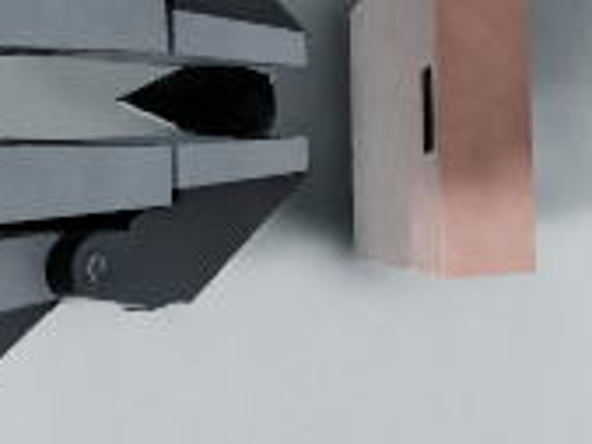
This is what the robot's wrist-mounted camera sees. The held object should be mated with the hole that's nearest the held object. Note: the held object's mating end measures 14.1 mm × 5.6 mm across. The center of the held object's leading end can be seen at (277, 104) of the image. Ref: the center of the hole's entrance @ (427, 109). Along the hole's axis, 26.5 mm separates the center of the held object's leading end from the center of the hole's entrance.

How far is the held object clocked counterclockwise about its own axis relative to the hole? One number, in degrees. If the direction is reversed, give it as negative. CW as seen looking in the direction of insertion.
8
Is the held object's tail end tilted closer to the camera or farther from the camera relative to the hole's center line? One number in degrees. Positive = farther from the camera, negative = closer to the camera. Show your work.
If it were straight, the held object would be seen about 85° from end-on
It's seen about 99° from end-on
Its tail end leans 99 - 85 = 14° farther from the camera, so its leading end points closer to the camera
So: 14
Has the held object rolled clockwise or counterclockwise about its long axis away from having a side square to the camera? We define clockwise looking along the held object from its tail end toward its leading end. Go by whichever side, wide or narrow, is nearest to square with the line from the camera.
counterclockwise
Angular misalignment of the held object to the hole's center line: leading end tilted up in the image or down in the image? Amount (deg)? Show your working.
Leading end at (277, 104)
20 mm back along its center line: (154, 100)
If it were straight, that would be at (149, 101)
The difference has a component of 1.0 px up in the image
At about 5.73 px/mm, that's 1.0 / 5.73 = 0.2 mm
Its tail end leans asin(0.2 / 20) = 1° that way, so its leading end points down in the image
So: 1° down
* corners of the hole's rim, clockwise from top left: (421, 70), (431, 64), (433, 150), (423, 153)
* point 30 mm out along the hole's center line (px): (257, 105)
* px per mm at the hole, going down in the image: 5.1
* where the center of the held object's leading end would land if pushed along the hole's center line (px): (424, 108)
